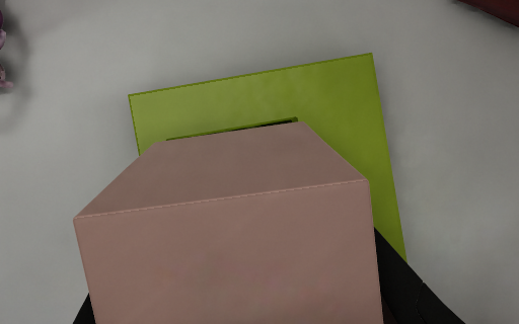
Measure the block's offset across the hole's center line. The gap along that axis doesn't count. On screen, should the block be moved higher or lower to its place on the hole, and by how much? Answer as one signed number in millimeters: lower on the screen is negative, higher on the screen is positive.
+1.5 mm
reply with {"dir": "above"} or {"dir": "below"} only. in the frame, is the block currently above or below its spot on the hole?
{"dir": "below"}
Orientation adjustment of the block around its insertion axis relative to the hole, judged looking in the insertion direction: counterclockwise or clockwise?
counterclockwise
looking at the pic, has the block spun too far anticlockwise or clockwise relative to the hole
clockwise
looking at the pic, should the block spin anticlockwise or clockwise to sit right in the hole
anticlockwise
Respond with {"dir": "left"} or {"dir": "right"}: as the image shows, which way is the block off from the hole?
{"dir": "left"}
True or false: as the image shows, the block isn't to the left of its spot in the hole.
False
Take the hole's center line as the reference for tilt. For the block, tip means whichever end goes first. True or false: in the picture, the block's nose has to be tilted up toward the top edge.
False
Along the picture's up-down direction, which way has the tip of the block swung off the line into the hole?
Upward
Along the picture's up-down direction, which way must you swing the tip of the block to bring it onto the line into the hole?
Downward
